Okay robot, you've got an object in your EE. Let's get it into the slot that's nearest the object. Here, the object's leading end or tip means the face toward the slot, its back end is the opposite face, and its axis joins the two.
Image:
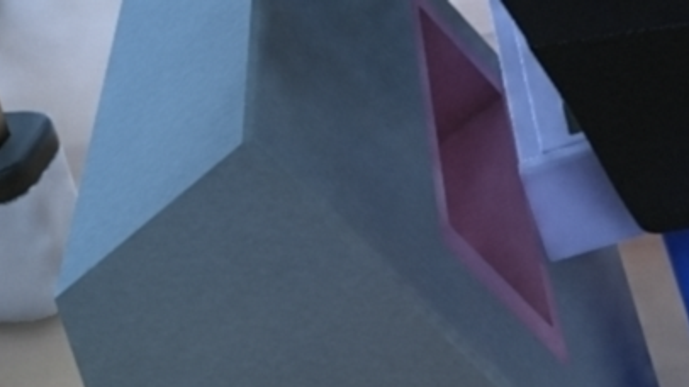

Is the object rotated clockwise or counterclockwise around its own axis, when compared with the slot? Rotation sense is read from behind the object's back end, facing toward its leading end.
Counterclockwise
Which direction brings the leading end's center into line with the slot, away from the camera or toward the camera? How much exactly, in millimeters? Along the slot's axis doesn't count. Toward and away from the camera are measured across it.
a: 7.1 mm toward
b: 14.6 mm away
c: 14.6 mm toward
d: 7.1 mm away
c
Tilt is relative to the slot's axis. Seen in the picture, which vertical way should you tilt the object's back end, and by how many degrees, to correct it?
Up, 20°
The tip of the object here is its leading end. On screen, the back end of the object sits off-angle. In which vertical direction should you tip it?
Up
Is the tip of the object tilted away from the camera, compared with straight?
No
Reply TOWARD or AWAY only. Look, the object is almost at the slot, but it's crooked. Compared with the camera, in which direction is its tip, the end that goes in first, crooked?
TOWARD
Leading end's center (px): [512, 106]
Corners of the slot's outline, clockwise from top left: [417, 3], [501, 94], [553, 330], [449, 224]
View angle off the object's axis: 87°
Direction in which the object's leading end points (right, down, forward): [-0.93, 0.27, 0.25]
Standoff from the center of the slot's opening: 4.0 mm
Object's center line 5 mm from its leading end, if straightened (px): [540, 85]
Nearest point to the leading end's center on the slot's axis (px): [502, 132]
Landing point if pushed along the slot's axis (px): [490, 124]
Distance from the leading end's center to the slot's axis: 14.7 mm
